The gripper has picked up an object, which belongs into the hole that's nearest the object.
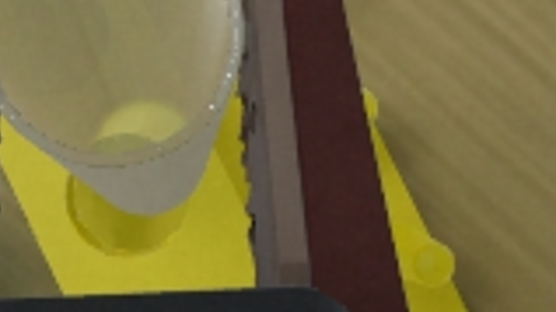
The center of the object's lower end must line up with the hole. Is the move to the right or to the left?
left

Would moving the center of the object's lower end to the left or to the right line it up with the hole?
left

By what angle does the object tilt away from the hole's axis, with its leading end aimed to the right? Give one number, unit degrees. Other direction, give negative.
-1

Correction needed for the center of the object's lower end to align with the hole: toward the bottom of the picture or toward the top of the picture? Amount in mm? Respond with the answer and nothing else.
6.5 mm down

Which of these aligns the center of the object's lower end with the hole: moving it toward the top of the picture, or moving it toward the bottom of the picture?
down

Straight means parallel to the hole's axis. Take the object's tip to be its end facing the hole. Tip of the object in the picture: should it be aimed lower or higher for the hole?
higher

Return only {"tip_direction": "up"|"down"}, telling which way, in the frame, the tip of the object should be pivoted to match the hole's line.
{"tip_direction": "up"}
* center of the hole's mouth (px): [126, 195]
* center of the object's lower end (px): [147, 157]
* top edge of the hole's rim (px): [126, 133]
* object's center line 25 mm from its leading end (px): [145, 150]
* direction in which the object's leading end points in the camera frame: [0.04, 0.12, 0.99]

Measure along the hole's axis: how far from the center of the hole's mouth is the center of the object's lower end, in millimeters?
Unclear from nearly end-on: about 8 to 46 mm. A look from the side would settle it.
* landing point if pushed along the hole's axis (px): [149, 158]
